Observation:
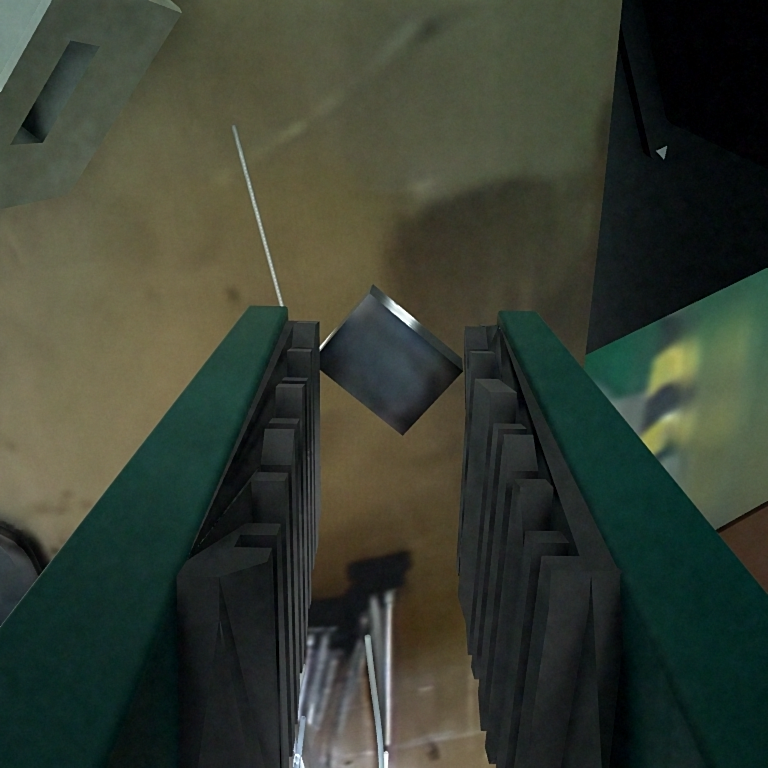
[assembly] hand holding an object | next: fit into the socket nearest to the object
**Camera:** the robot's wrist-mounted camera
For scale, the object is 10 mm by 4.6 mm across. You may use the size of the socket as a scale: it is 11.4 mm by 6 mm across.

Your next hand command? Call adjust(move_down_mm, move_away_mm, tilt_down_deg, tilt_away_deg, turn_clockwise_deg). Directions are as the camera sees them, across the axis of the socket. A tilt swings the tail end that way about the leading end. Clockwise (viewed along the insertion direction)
adjust(0.0, -5.1, -1, -1, -1)

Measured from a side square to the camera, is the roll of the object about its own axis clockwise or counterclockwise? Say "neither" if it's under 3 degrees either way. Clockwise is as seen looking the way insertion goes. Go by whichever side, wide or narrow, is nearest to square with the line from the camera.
Counterclockwise

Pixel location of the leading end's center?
(342, 322)

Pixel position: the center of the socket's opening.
(55, 94)

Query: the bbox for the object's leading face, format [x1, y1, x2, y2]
[310, 284, 372, 362]

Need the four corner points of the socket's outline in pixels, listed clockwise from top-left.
(70, 40), (100, 46), (42, 142), (10, 144)

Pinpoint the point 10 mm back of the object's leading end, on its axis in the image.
(412, 380)

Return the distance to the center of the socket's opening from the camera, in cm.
8.3 cm

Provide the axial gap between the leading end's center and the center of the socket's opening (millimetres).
35.0 mm

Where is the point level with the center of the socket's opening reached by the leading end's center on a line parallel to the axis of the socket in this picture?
(72, 107)

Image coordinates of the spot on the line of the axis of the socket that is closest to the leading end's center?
(343, 325)
